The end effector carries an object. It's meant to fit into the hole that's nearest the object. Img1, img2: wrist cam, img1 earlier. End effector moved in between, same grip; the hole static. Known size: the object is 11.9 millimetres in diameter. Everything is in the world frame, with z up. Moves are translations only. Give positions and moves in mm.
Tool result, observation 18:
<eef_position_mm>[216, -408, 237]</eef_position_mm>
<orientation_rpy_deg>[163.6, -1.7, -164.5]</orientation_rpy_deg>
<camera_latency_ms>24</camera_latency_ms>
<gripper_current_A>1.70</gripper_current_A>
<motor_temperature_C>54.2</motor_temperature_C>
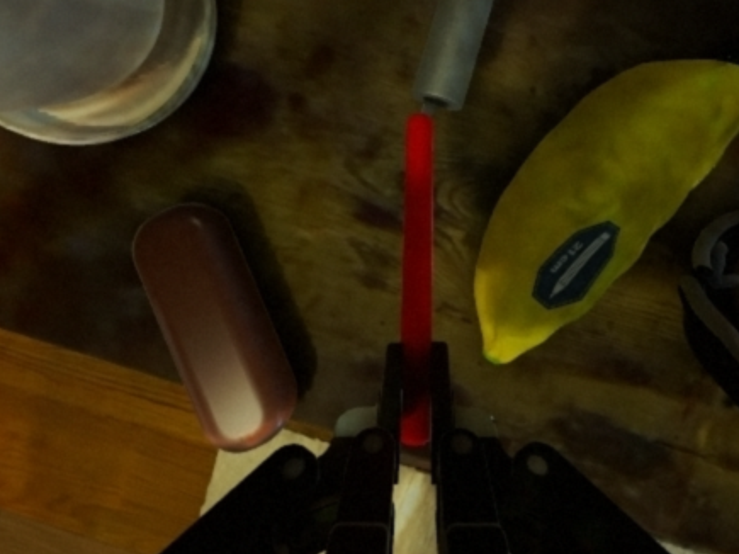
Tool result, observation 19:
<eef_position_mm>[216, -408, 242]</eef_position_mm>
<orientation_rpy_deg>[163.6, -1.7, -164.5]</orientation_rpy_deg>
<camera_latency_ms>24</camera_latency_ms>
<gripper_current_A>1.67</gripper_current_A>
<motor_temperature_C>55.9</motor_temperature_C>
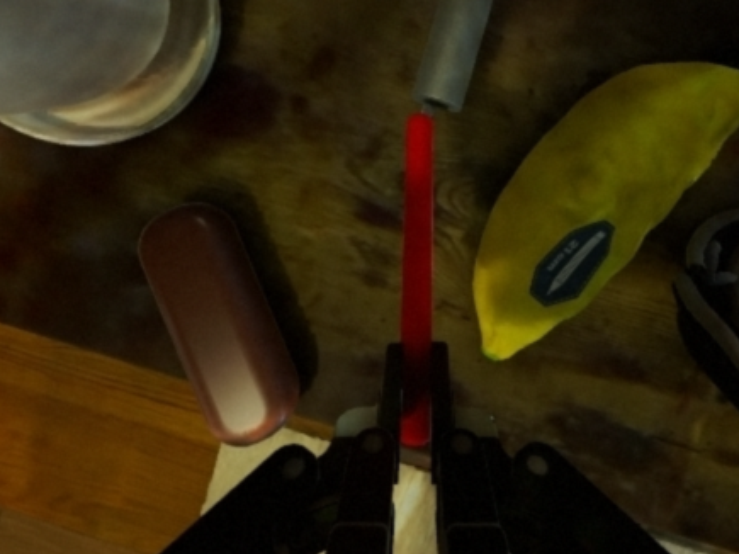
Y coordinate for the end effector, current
-408

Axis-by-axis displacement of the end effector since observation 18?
[0, 0, 5]

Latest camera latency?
24 ms

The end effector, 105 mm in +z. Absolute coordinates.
[216, -408, 347]
